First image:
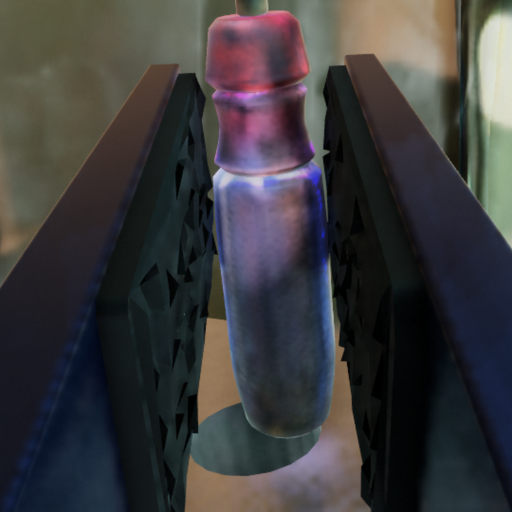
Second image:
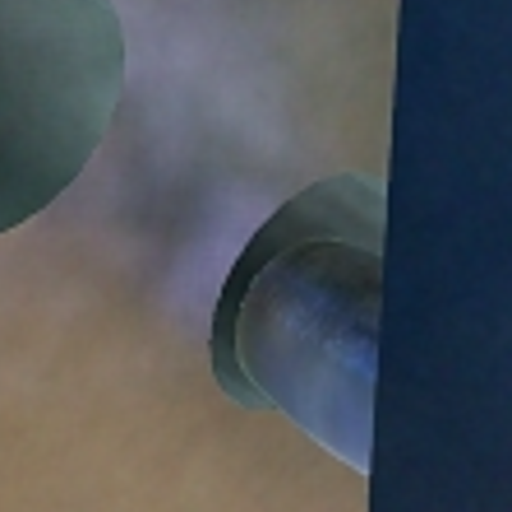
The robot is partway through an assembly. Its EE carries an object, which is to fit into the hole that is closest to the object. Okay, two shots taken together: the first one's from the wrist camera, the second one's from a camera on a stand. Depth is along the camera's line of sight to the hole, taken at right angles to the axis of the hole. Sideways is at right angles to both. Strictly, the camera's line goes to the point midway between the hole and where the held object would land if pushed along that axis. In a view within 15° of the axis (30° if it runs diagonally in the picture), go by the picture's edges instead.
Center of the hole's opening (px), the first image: (254, 434)
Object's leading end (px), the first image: (288, 417)
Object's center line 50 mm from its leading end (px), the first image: (257, 74)
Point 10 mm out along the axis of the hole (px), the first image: (244, 375)
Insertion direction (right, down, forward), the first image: [0.14, 0.94, 0.30]
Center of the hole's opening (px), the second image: (311, 292)
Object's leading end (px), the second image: (290, 306)
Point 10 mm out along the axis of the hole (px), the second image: (402, 353)
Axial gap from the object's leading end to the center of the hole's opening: 3.1 mm
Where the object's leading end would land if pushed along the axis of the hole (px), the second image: (262, 287)
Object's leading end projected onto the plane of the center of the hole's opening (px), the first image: (291, 435)
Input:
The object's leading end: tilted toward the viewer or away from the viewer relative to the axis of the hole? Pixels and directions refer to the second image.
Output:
Away
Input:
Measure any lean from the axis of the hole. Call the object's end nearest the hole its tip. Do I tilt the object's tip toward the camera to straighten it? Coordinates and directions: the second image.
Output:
Yes.
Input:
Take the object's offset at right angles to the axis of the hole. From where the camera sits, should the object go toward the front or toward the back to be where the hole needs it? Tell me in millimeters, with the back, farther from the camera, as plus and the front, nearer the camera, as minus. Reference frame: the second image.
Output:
+5.5 mm
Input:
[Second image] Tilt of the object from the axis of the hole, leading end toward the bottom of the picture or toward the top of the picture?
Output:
Down
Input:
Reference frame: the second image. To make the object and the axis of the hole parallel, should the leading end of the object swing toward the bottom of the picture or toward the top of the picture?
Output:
Up
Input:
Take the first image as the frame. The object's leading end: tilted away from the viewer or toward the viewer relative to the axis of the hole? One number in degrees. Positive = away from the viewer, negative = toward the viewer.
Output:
4.6
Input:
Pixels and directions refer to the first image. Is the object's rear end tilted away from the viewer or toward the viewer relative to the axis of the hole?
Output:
Toward
